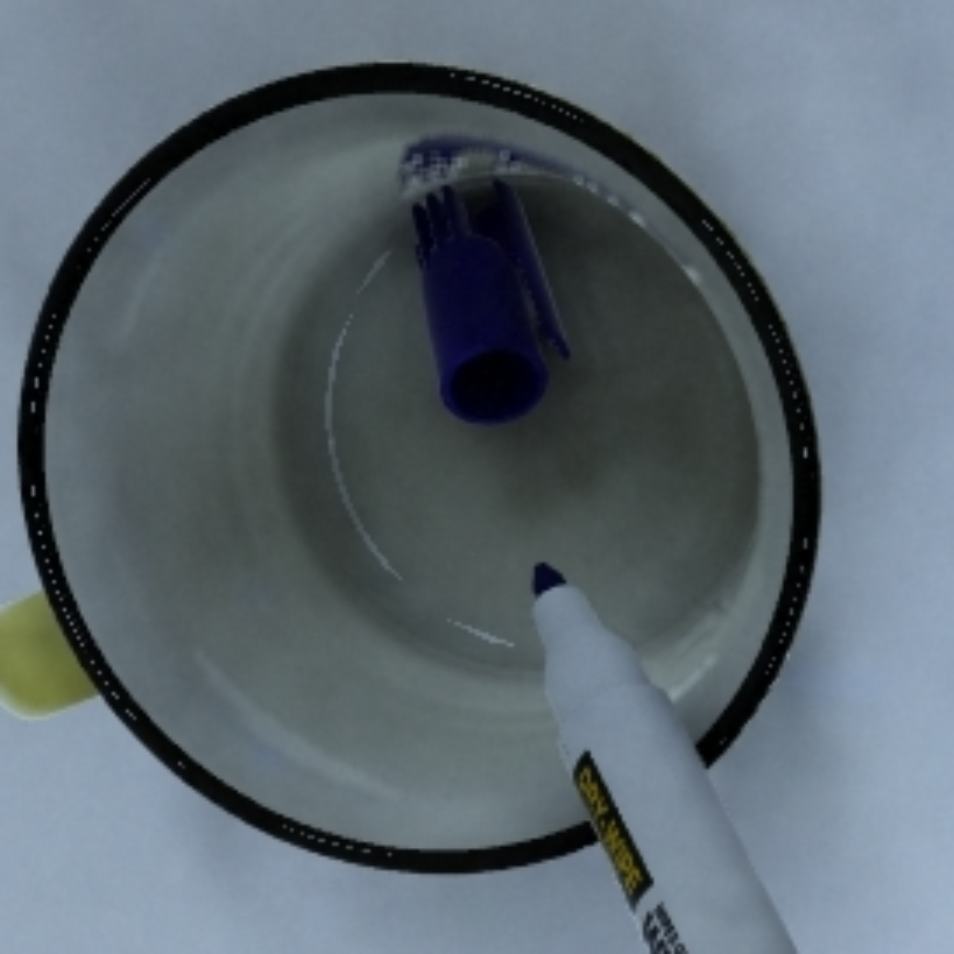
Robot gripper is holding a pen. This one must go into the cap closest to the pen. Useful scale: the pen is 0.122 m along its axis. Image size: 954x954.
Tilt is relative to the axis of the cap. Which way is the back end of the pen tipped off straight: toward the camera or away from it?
The back end is tipped toward the camera.
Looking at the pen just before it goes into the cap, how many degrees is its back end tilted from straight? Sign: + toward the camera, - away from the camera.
+1.6°
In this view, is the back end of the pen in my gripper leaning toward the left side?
No
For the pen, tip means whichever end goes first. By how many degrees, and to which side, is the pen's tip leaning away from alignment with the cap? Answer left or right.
8.5 degrees, left
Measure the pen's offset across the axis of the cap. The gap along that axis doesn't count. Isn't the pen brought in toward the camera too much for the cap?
No
